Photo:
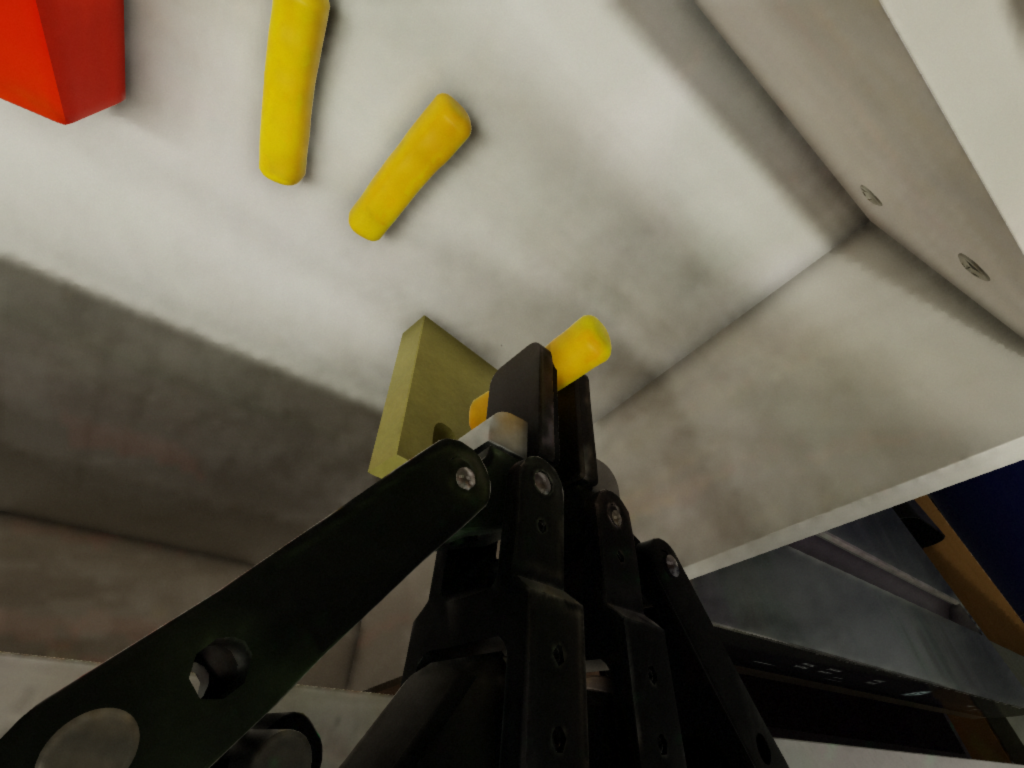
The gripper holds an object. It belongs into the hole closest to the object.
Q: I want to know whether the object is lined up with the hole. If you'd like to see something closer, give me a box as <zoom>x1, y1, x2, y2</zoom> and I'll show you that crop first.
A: <zoom>340, 250, 660, 570</zoom>
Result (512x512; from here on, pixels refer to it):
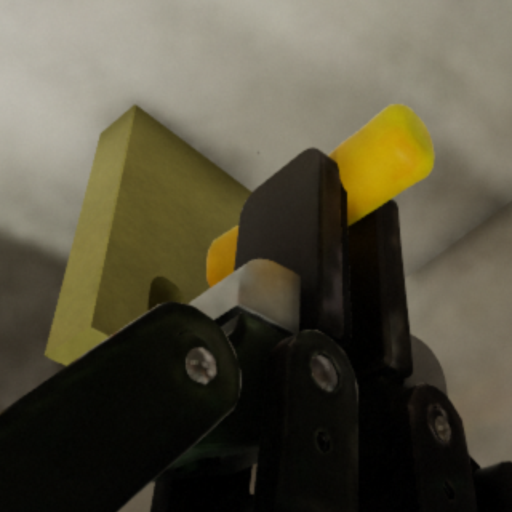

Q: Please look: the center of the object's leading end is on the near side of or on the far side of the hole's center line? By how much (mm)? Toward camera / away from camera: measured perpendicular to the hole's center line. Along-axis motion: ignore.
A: near side, 9.5 mm

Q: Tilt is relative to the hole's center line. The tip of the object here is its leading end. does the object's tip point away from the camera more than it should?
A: yes

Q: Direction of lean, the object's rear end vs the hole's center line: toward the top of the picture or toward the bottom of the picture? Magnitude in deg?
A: up, 3.3°

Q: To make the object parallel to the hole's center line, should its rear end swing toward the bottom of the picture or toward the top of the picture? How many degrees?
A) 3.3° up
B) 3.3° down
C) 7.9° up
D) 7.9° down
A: B
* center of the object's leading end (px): x=218, y=277
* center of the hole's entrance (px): x=167, y=309
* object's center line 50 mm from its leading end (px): x=406, y=142
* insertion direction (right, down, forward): [-0.74, 0.47, 0.48]
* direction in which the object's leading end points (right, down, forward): [-0.67, 0.50, 0.55]
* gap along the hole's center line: 23.9 mm
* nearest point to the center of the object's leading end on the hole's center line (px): x=240, y=265
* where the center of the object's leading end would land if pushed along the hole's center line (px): x=142, y=322
